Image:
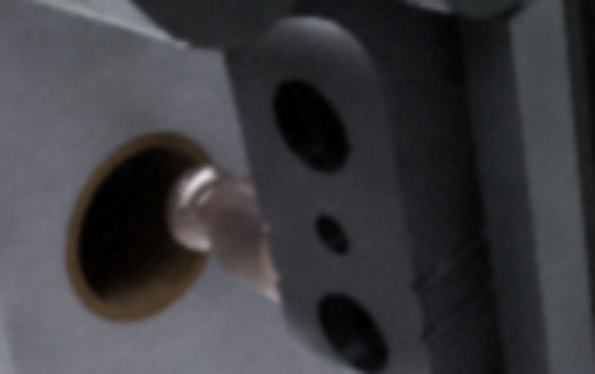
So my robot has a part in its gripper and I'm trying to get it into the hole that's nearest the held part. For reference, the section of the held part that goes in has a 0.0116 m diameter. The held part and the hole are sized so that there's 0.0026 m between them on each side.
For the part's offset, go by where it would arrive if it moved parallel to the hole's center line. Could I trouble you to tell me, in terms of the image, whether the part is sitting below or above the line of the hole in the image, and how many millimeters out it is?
Above, 4 mm
